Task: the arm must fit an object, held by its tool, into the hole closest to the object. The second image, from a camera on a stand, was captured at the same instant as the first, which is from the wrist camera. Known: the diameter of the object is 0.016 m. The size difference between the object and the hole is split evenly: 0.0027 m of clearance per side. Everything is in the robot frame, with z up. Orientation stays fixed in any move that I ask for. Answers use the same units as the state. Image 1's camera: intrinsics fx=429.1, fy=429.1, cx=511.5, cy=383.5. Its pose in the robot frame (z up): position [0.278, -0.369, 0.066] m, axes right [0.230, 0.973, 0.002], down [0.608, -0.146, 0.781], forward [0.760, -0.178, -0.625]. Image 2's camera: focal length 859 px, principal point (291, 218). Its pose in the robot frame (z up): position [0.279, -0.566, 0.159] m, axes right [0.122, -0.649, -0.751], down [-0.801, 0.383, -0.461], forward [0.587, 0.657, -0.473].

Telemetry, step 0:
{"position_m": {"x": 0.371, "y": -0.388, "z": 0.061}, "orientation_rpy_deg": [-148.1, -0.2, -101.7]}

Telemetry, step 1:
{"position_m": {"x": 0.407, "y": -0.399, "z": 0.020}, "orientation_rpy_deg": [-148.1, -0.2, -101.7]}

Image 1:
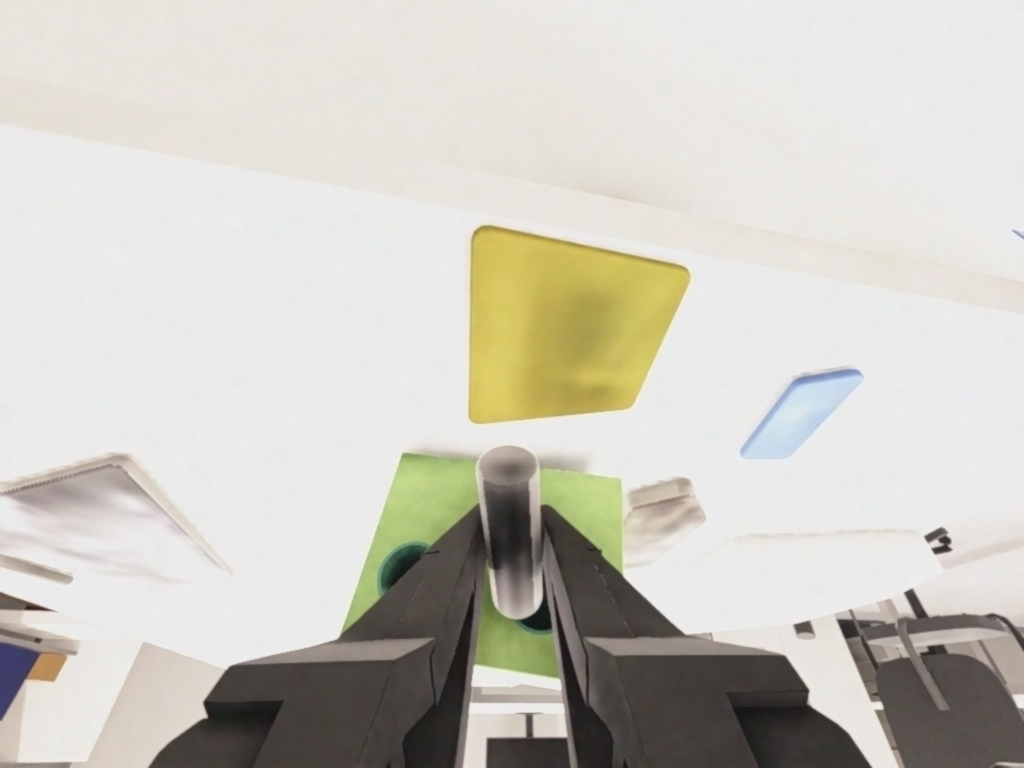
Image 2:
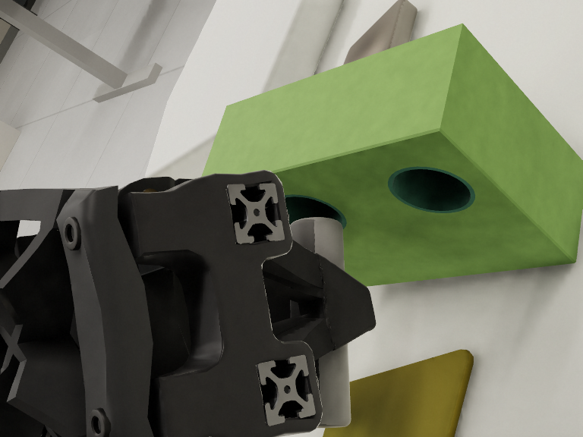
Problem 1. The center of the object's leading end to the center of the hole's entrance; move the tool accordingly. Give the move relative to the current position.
{"x": 0.007, "y": 0.006, "z": -0.002}

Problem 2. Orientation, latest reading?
[-148.1, -0.2, -101.7]

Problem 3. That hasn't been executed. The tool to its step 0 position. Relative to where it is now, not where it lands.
{"x": -0.036, "y": 0.011, "z": 0.041}
